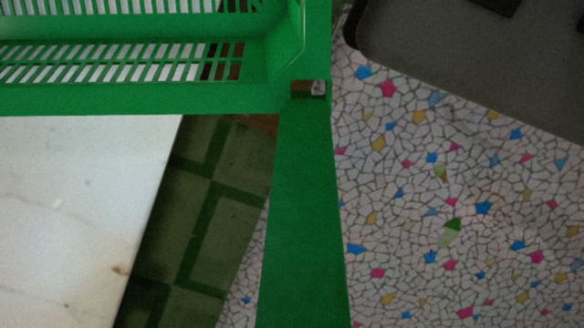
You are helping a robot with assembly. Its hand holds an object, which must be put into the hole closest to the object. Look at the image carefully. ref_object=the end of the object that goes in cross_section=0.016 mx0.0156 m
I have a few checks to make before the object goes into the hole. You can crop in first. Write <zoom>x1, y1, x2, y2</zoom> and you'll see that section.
<zoom>220, 40, 380, 200</zoom>
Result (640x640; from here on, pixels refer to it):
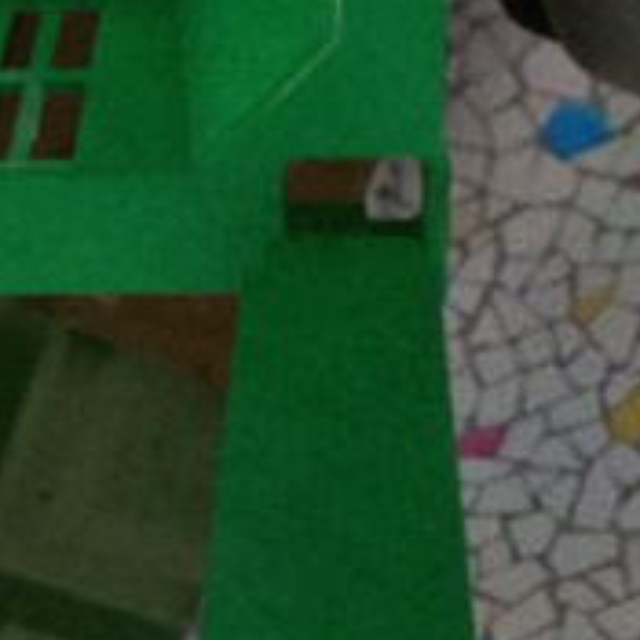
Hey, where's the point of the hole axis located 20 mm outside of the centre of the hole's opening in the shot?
(364,300)
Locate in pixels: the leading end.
(344,307)
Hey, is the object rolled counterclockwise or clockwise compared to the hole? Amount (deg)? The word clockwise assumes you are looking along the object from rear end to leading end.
1 degree counterclockwise
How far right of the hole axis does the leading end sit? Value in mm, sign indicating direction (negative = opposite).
-2.1
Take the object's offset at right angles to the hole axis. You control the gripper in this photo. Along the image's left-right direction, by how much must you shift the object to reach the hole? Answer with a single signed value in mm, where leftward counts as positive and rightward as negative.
-2.1 mm
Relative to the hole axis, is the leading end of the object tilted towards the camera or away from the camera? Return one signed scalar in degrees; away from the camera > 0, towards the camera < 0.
0
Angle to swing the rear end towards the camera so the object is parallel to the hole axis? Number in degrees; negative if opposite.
0
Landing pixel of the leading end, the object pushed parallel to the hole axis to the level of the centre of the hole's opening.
(342,269)
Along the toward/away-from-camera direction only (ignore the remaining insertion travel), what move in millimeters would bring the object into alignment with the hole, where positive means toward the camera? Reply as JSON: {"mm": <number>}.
{"mm": 4.3}
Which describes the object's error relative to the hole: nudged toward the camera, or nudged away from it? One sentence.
It's nudged away from the camera.
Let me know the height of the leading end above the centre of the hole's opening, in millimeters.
10.9
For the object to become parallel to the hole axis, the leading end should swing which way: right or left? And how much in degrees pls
1 degree left
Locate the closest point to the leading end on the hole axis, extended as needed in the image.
(362,267)
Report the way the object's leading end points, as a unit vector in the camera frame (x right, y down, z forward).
[0.02, -0.46, 0.89]
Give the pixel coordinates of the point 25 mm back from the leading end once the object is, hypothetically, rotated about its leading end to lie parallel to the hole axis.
(348,408)
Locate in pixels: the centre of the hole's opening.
(359,230)
